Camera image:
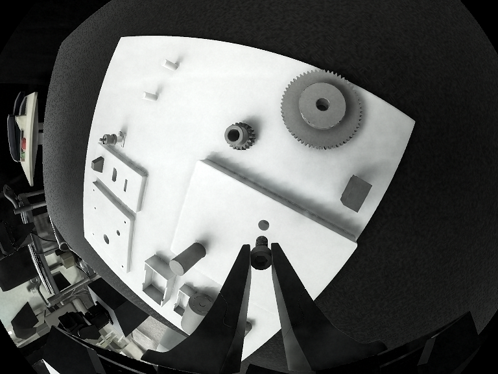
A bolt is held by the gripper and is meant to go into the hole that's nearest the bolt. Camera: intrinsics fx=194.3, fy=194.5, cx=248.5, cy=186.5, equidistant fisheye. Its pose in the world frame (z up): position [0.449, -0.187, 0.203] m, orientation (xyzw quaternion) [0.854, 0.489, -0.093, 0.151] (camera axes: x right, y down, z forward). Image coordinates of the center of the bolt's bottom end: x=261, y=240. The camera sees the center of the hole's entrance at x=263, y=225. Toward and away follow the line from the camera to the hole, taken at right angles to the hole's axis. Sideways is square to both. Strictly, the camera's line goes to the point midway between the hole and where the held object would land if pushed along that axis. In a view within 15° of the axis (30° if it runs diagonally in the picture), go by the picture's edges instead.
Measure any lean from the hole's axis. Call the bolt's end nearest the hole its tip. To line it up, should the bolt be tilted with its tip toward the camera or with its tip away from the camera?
Tilt it 8.1° with its tip toward the camera.
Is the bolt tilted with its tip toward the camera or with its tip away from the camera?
It's tilted 8.1° with its tip away from the camera.
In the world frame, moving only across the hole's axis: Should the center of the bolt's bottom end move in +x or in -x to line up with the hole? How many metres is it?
-x, 0.005 m
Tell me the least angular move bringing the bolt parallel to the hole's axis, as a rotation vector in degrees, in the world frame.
[12, -5, 0]
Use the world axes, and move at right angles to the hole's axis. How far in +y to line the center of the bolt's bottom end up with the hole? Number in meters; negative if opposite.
-0.002
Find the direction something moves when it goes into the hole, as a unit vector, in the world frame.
[0.00, 0.00, -1.00]
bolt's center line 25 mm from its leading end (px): x=261, y=258
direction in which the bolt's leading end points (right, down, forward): [0.08, -0.14, 0.99]
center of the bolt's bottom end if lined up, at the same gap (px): x=256, y=236
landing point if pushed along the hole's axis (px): x=268, y=229
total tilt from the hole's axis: 13.4°
